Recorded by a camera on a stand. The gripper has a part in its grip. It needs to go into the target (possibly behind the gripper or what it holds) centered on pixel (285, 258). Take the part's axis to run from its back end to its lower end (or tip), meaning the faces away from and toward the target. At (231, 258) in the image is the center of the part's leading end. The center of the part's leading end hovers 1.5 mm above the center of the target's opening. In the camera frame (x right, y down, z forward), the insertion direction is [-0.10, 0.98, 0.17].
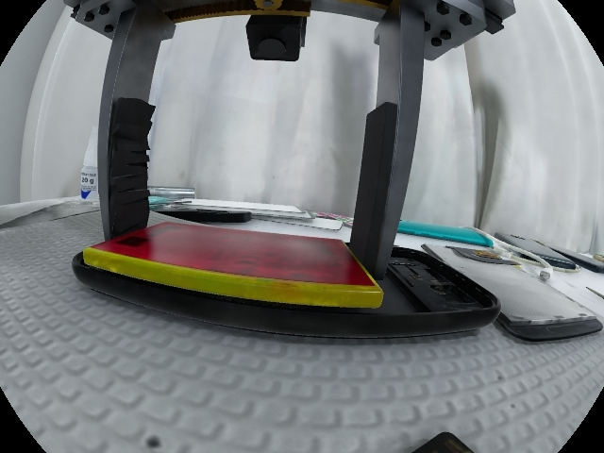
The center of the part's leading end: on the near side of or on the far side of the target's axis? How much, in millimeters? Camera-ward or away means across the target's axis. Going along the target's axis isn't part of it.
Near side, 8.3 mm
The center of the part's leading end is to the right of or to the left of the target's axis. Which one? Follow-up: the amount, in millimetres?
Left, 17.6 mm
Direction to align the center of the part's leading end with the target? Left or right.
Right
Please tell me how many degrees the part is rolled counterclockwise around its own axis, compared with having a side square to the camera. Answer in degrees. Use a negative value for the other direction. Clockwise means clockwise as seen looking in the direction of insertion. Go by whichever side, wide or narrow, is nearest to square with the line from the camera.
-15
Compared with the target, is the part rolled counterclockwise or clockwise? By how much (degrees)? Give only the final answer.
Counterclockwise, 1 degree
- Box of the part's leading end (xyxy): [83, 230, 381, 309]
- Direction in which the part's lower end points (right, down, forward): [-0.10, 0.98, 0.17]
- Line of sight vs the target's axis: 72 degrees
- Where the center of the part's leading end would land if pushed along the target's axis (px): (231, 263)
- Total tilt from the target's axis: 0 degrees
